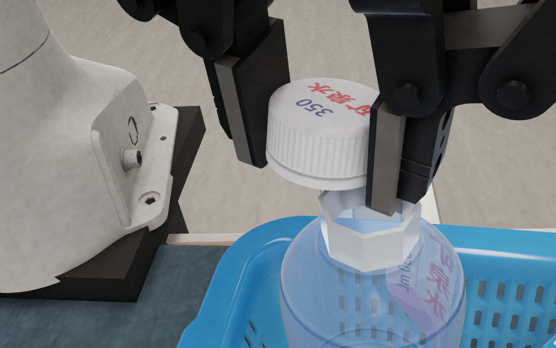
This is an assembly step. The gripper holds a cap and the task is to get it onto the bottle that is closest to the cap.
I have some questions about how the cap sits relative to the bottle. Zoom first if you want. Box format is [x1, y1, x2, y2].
[230, 30, 500, 300]
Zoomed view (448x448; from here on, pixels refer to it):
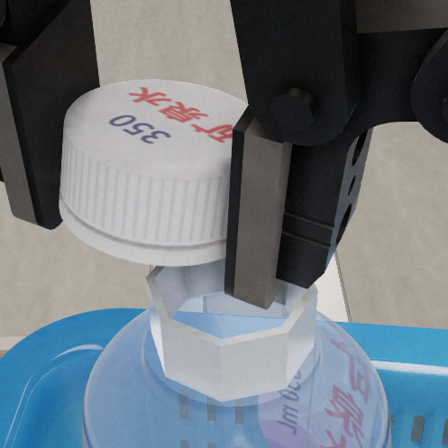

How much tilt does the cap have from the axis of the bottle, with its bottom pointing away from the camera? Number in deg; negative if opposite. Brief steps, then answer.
If it were straight, the cap would be seen about 51° from end-on
It's seen about 59° from end-on
Its rear end leans 59 - 51 = 8° away from the camera, so its bottom points towards the camera
So: -8

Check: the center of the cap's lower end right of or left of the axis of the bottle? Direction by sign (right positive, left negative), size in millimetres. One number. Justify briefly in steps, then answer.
Bottom at [157, 210], bottle at [229, 283]
Gap along the axis ≈ 8.3 mm
Pushed straight on, it lands at [161, 247]
Its miss has a component of 66.1 px left
Scale that way ≈ 6.01 px/mm
Offset = 66.1 / 6.01 = 11.0 mm
So: -11.0

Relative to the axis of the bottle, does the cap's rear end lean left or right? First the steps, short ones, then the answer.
Bottom at [157, 210]
10 mm back along its center line: [163, 157]
If it were straight, that would be at [153, 161]
The difference has a component of 10.2 px right
At about 6.28 px/mm, that's 10.2 / 6.28 = 1.6 mm
Its rear end leans asin(1.6 / 10) = 9° that way, so its bottom points left
So: Right

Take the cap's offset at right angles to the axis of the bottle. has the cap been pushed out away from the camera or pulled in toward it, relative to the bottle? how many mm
pushed out away from the camera, 9.6 mm

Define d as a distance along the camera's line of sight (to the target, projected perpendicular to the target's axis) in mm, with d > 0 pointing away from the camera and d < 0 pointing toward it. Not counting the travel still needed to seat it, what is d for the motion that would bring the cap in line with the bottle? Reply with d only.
-9.6
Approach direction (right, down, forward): [0.13, 0.76, 0.64]
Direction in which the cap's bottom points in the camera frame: [-0.05, 0.83, 0.55]
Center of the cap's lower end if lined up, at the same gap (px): [228, 244]
